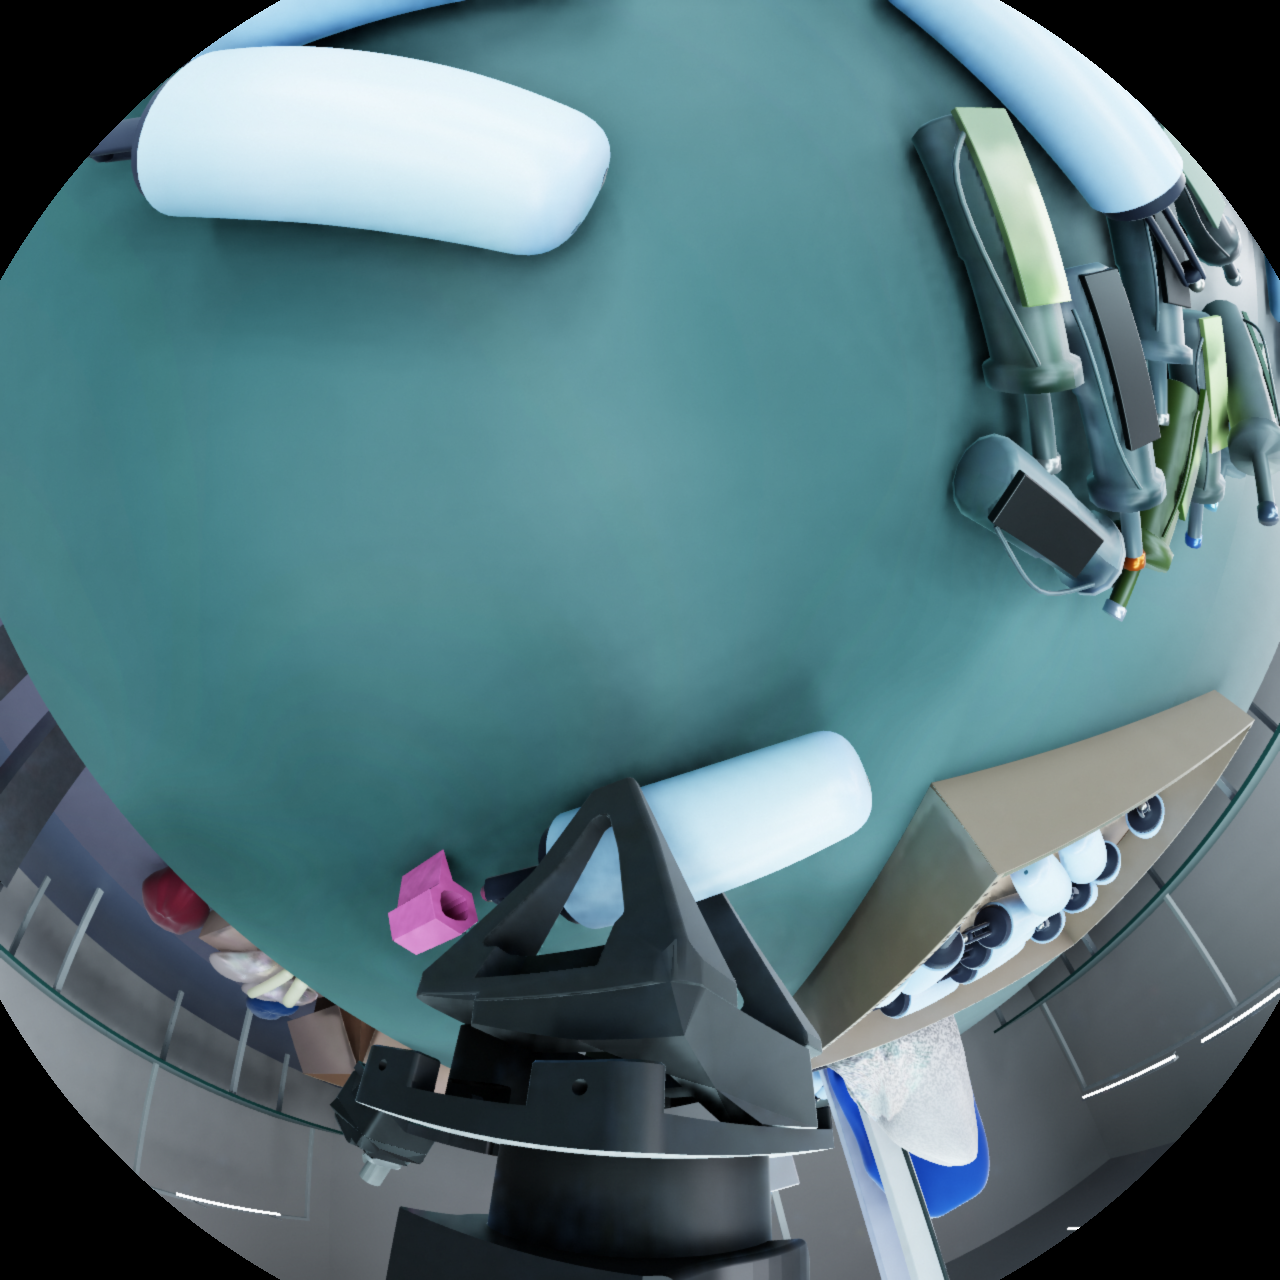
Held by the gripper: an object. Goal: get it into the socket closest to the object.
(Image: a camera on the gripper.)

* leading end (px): (483, 894)
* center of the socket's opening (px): (454, 905)
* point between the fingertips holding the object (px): (649, 825)
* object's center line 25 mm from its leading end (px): (535, 882)
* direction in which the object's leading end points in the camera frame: [-0.87, 0.42, 0.26]
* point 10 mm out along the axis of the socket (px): (470, 896)
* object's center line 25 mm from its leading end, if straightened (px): (527, 869)
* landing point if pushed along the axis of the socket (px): (472, 899)

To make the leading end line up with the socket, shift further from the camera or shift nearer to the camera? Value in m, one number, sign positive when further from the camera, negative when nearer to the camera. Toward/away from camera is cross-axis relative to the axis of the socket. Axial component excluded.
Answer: -0.0098

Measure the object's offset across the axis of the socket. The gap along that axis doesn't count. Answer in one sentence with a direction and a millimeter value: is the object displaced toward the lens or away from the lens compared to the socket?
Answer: It is displaced 9.8 mm away from the lens.

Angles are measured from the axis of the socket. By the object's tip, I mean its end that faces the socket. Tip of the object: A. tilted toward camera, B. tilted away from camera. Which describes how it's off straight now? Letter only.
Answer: A

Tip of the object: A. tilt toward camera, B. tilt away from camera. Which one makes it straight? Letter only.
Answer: B

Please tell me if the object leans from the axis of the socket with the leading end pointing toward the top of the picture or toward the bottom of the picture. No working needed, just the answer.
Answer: up

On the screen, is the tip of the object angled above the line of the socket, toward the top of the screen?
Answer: Yes
